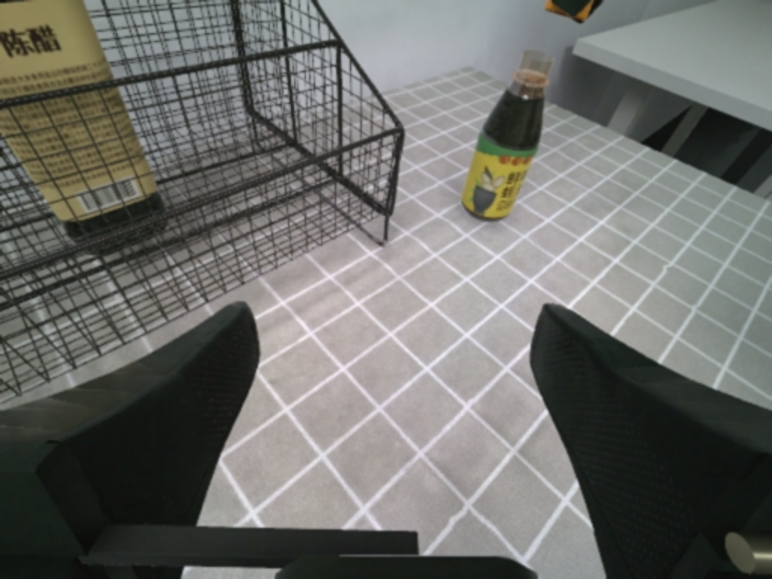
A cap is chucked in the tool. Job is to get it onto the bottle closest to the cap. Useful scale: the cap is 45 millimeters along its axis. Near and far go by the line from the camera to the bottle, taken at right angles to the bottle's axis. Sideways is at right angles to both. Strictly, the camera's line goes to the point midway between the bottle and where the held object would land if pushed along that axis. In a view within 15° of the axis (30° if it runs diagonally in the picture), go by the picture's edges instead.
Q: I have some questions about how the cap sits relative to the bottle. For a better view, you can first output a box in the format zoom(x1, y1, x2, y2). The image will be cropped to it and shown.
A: zoom(470, 0, 630, 160)
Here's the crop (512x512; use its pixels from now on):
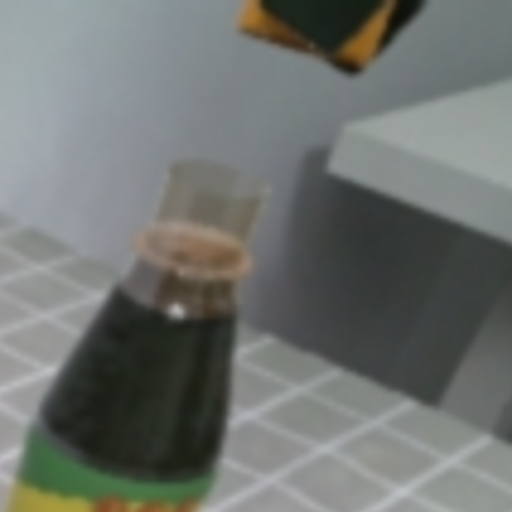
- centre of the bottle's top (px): (196, 239)
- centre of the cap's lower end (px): (300, 47)
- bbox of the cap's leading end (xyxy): [233, 28, 368, 66]
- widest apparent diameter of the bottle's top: 101 px
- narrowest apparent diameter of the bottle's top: 34 px
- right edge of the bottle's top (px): (247, 252)
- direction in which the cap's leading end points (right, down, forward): [-0.23, 0.78, 0.58]
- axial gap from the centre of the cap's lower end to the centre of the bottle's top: 43.8 mm
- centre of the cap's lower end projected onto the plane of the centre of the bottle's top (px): (224, 249)
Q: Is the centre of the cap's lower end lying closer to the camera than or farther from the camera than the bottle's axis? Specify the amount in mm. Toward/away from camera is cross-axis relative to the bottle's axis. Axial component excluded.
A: Can't tell exactly from this view: somewhere between 8.0 mm closer and 7.0 mm farther. A closer look or another angle would help.
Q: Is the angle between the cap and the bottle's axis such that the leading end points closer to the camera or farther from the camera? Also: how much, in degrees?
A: closer, 14°
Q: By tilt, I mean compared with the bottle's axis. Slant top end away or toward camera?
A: toward
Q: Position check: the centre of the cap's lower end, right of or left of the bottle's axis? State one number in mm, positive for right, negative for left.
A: +7.5
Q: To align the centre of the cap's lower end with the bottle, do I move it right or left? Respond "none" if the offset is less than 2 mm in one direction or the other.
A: left
